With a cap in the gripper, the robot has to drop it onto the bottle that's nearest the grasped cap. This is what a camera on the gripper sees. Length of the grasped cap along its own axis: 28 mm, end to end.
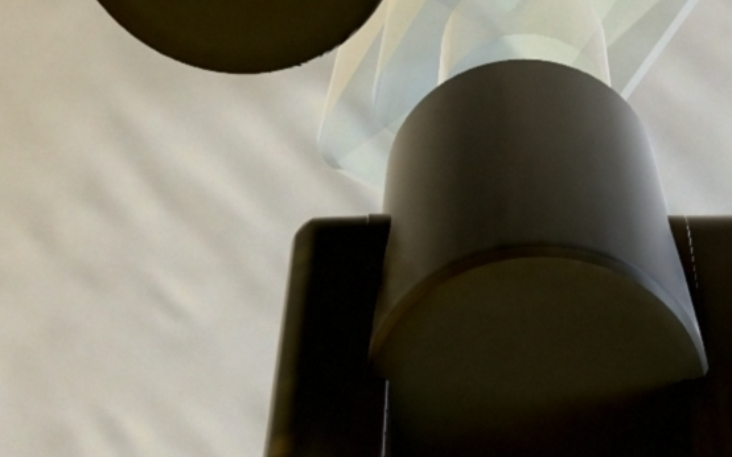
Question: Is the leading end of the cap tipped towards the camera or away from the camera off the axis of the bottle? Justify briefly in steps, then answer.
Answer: If it were straight, the cap would be seen about 29° from end-on
It's seen about 26° from end-on
Its tail end leans 29 - 26 = 3° towards the camera, so its leading end points away from the camera
=> away

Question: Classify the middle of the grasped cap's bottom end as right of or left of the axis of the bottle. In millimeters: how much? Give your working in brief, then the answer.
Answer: Leading end at (521, 186), bottle at (524, 116)
Gap along the axis ≈ 1.4 mm
Pushed straight on, it lands at (520, 177)
Its miss has a component of 3.8 px left
Scale that way ≈ 14.18 px/mm
Offset = 3.8 / 14.18 = 0.3 mm
=> left, 0.3 mm

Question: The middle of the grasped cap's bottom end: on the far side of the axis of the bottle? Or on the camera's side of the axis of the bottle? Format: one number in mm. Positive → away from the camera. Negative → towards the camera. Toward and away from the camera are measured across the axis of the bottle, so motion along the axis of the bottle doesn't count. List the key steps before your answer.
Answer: Leading end at (521, 186), bottle at (524, 116)
Gap along the axis ≈ 1.4 mm
Pushed straight on, it lands at (520, 177)
Its miss has a component of 60.1 px away from the camera
Scale that way ≈ 12.6 px/mm
Offset = 60.1 / 12.6 = 4.8 mm
=> +4.8

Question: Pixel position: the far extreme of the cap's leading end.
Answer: (522, 303)

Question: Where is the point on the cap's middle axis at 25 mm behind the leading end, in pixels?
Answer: (534, 381)

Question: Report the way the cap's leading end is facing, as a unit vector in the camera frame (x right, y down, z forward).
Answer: [0.02, -0.48, 0.88]

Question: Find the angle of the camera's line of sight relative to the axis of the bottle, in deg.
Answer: 26°
